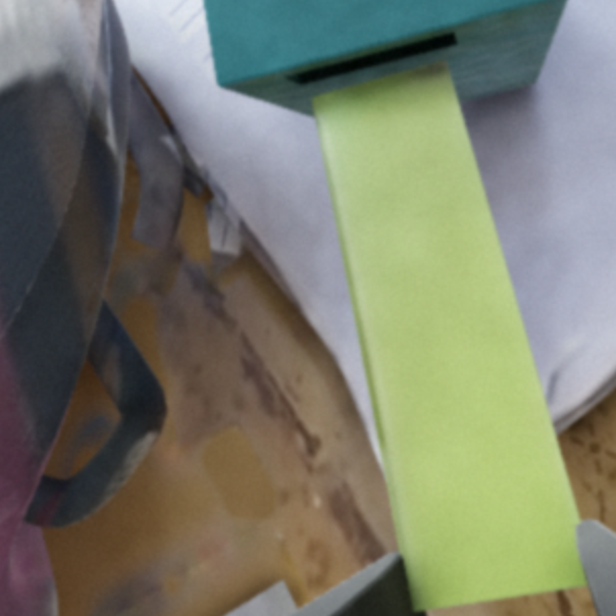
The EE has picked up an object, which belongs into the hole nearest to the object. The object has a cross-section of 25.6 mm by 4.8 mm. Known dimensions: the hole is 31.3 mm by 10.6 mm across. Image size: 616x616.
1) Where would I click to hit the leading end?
(379, 82)

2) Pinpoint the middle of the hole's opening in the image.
(372, 60)

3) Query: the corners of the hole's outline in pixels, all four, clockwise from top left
(283, 77), (454, 32), (457, 44), (300, 85)

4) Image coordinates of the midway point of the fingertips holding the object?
(504, 587)

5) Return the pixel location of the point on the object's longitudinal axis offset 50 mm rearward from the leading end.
(452, 382)

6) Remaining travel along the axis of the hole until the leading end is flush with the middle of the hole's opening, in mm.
4.0 mm

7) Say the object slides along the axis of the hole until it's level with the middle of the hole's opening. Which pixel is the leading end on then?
(374, 62)

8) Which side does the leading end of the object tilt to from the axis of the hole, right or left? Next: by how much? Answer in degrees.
left, 0.6°

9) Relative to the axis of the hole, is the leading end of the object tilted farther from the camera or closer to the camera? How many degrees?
farther, 8.7°

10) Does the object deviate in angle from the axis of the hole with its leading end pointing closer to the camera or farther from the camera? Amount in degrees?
farther, 8.7°
